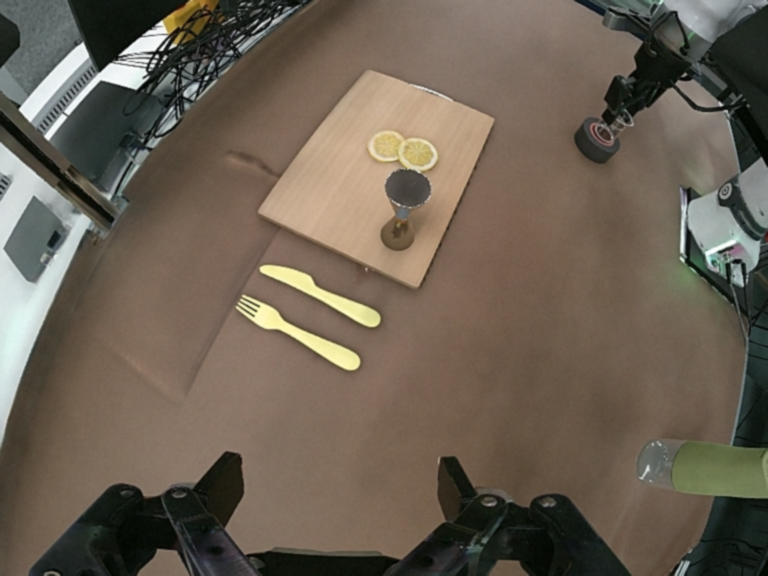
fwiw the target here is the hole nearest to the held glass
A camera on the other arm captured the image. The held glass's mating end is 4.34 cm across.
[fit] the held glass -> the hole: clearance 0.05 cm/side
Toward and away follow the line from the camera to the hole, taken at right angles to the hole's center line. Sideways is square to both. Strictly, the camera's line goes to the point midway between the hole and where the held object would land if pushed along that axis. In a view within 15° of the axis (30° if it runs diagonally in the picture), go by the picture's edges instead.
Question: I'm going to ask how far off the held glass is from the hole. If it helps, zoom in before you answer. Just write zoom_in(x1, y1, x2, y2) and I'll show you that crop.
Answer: zoom_in(560, 80, 660, 180)
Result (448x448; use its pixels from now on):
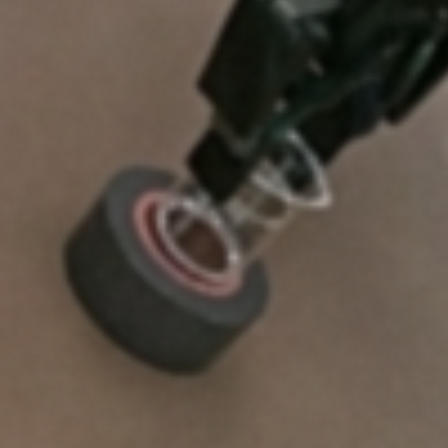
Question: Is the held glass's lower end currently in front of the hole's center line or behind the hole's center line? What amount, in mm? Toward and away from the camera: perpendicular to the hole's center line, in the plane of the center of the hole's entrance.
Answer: Unclear from this view: somewhere between 6.0 mm in front and 9.0 mm behind. I'd look again from closer, or from another side.
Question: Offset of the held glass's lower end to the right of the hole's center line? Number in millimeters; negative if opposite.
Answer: +1.7
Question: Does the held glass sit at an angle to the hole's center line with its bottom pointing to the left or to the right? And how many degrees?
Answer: 1.1 degrees left
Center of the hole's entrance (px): (190, 242)
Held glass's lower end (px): (195, 242)
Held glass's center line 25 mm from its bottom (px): (226, 206)
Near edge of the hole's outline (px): (171, 264)
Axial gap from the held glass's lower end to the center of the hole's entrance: 2.3 mm
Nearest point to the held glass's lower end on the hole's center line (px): (192, 238)
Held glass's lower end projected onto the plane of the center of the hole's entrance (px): (192, 246)
